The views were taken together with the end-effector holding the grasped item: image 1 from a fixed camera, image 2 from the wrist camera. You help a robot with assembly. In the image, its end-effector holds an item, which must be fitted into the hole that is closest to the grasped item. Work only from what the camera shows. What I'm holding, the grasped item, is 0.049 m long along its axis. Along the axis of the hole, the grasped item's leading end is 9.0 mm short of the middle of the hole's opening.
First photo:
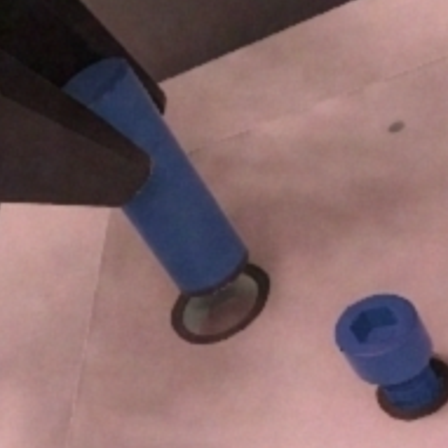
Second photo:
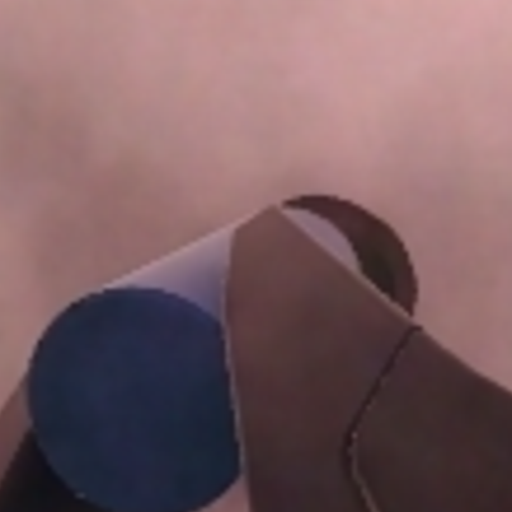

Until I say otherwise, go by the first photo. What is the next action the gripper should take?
Tilt the item's rear end 4 deg to the near side, pivoting on its leading end. Move the item 3.0 mm left and 0.8 mm to the far side. Then push it straight in.
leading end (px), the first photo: (213, 269)
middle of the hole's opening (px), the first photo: (218, 302)
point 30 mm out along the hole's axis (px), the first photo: (149, 208)
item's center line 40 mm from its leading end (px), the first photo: (114, 123)
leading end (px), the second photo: (286, 283)
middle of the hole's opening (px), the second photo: (318, 294)
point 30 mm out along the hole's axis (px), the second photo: (276, 335)
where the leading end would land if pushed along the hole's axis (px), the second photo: (298, 274)
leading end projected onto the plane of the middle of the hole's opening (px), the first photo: (232, 296)
